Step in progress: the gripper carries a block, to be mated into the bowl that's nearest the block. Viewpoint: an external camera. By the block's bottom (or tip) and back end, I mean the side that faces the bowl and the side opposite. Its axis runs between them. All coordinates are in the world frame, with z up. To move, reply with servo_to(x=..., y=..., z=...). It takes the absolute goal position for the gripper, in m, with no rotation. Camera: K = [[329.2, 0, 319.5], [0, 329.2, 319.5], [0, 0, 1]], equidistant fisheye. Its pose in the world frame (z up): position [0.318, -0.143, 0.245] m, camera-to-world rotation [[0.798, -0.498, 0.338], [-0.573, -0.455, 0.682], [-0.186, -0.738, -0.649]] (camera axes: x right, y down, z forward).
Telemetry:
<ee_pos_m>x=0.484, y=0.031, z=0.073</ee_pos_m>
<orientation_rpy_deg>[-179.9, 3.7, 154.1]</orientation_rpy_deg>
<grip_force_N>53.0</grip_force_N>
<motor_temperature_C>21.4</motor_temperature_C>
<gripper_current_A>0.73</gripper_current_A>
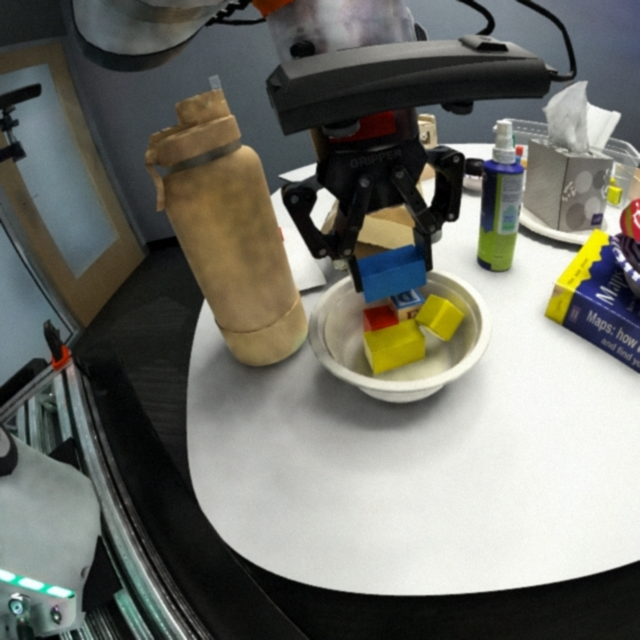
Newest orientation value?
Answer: [-179.9, 3.7, 154.1]
